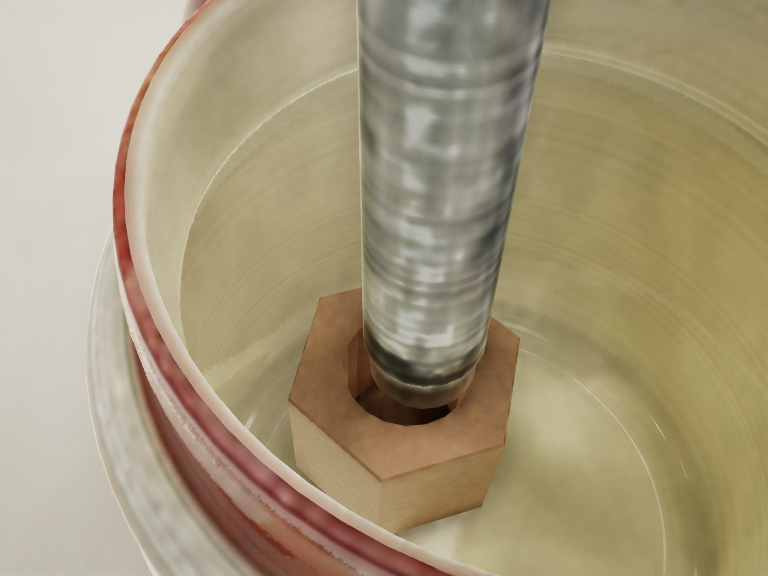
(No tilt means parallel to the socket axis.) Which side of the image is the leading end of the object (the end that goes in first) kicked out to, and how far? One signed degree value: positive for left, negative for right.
-2°

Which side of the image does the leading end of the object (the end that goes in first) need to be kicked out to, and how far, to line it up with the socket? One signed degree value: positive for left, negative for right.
2°

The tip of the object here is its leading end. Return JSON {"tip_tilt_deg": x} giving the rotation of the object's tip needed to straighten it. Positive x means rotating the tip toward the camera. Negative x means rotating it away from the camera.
{"tip_tilt_deg": -3}

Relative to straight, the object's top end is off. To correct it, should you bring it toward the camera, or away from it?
toward

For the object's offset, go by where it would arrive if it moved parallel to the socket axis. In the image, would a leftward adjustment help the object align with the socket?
Yes

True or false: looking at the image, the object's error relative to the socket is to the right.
True

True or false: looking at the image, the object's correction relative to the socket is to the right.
False
